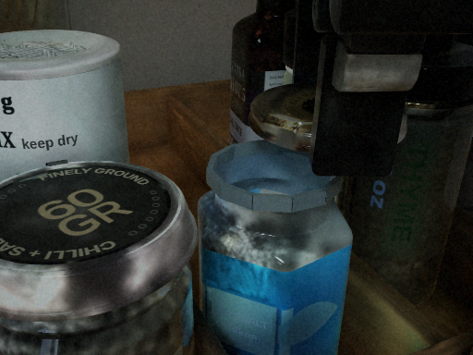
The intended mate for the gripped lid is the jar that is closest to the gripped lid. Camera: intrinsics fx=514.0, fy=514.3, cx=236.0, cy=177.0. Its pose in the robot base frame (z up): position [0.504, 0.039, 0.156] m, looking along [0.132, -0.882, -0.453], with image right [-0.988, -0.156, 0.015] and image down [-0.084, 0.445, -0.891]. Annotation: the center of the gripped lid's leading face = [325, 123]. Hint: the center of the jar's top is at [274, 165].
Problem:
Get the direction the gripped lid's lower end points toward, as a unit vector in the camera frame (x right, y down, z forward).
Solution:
[-0.01, 0.88, 0.47]

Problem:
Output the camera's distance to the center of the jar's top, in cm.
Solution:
16.3 cm

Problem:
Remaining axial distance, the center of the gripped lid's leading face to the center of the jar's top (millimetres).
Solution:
12 mm

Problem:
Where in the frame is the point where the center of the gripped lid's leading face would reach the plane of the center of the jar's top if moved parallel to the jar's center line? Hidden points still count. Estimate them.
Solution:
[322, 156]

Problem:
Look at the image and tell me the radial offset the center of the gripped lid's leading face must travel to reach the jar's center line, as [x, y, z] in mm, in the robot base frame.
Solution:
[14.8, 9.4, 0.0]

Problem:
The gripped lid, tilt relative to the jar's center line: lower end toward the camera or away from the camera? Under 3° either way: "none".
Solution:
none

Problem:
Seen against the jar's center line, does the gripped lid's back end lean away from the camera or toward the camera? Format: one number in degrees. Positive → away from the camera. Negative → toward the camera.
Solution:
-1

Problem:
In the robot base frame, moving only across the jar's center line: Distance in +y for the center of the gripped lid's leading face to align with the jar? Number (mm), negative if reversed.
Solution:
+9

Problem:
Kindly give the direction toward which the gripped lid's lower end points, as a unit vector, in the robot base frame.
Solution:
[-0.01, -0.02, -1.00]

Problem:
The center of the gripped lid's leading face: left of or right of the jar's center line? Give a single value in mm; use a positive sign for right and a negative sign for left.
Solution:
+15

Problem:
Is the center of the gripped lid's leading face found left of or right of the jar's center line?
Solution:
Right

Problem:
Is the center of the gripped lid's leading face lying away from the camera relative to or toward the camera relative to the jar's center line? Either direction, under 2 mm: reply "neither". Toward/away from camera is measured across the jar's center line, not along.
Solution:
Away

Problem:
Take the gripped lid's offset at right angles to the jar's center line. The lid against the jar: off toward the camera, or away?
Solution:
away

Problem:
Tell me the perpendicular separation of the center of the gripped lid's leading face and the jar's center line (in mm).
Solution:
18 mm
